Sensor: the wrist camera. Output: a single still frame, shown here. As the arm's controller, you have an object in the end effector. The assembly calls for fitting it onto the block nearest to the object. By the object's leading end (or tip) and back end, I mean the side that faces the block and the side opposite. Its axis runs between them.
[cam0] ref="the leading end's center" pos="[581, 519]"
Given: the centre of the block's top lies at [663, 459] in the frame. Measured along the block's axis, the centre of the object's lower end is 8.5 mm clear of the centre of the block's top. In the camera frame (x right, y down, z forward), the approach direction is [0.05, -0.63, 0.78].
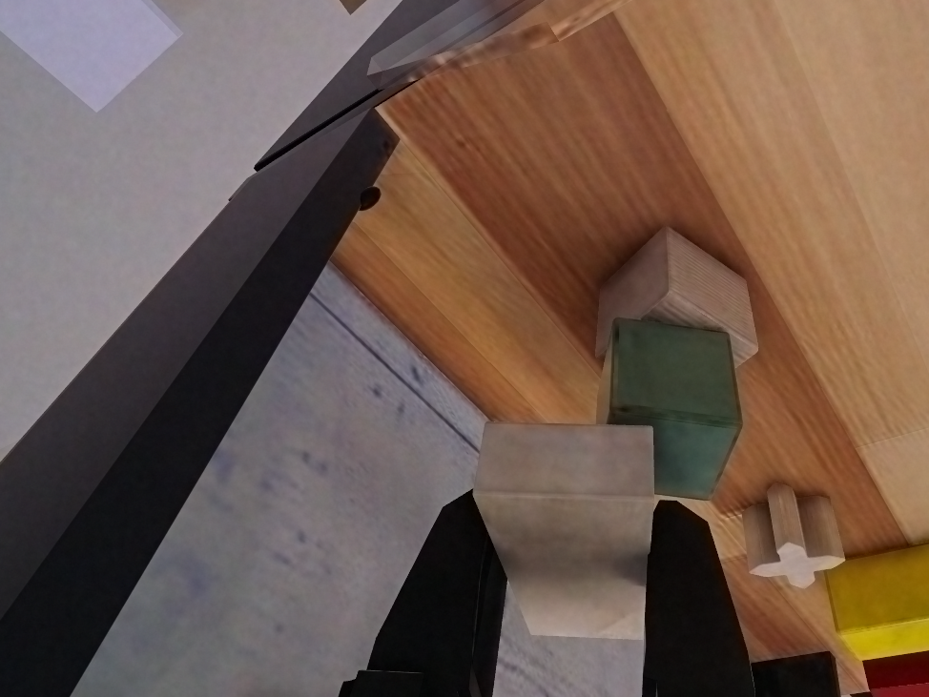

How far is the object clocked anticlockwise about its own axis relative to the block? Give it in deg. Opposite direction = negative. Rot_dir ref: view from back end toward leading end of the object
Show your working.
Across its leading end, its midline runs from [515, 517] to [647, 522]
Matched to the block, that would run from [515, 513] to [646, 526]
So it's rolled about 9° anticlockwise
So: 9

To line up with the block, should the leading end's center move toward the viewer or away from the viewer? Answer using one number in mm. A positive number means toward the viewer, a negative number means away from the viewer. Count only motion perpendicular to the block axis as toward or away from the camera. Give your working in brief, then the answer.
Leading end at [581, 519], block at [663, 459]
Gap along the axis ≈ 8.5 mm
Pushed straight on, it lands at [583, 486]
Its miss has a component of 30.6 px away from the viewer
Scale that way ≈ 2.59 px/mm
Offset = 30.6 / 2.59 = 11.8 mm
So: 11.8

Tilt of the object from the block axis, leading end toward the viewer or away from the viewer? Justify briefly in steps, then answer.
Leading end at [581, 519]
10 mm back along its center line: [578, 566]
If it were straight, that would be at [577, 562]
The difference has a component of 4.1 px away from the viewer
At about 2.37 px/mm, that's 4.1 / 2.37 = 1.7 mm
Its back end leans asin(1.7 / 10) = 10° that way, so its leading end points toward the viewer
So: Toward
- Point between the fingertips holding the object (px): [577, 523]
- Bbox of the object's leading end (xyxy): [484, 419, 653, 584]
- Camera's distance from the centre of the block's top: 15.6 cm
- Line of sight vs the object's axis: 69 degrees
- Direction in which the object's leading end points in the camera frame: [0.05, -0.75, 0.66]
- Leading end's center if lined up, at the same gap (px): [664, 493]
